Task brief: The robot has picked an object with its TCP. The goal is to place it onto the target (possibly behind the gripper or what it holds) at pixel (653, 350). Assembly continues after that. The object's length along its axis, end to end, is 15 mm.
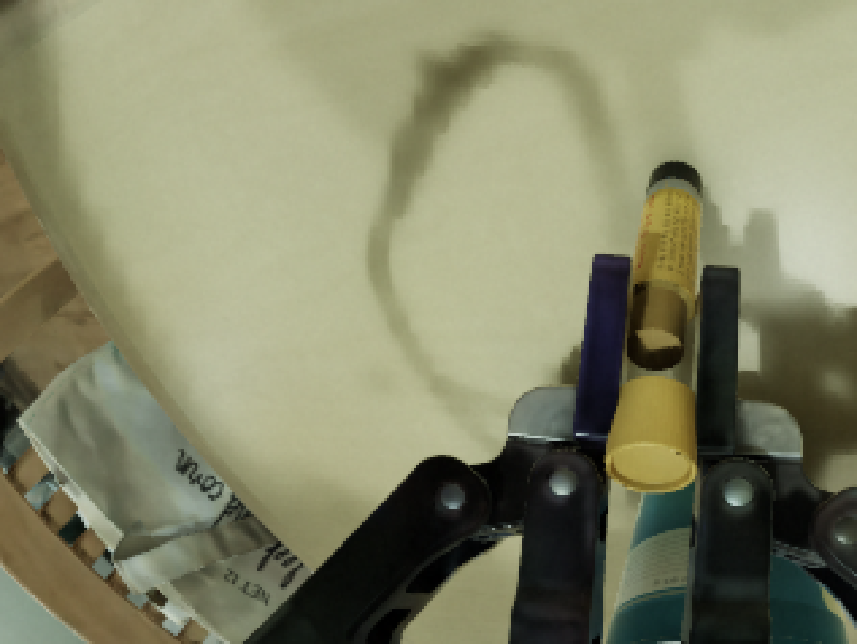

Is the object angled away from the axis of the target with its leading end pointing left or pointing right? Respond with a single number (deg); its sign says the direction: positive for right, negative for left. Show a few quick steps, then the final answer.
Leading end at [656, 402]
10 mm back along its center line: [652, 445]
If it were straight, that would be at [651, 444]
The difference has a component of 1.5 px right
At about 5.93 px/mm, that's 1.5 / 5.93 = 0.3 mm
Its back end leans asin(0.3 / 10) = 2° that way, so its leading end points left
Answer: -2
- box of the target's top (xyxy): [624, 328, 683, 370]
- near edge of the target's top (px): [656, 328]

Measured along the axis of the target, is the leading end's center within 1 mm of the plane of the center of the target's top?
no
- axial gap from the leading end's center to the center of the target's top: 13.4 mm
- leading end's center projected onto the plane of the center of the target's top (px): [662, 352]
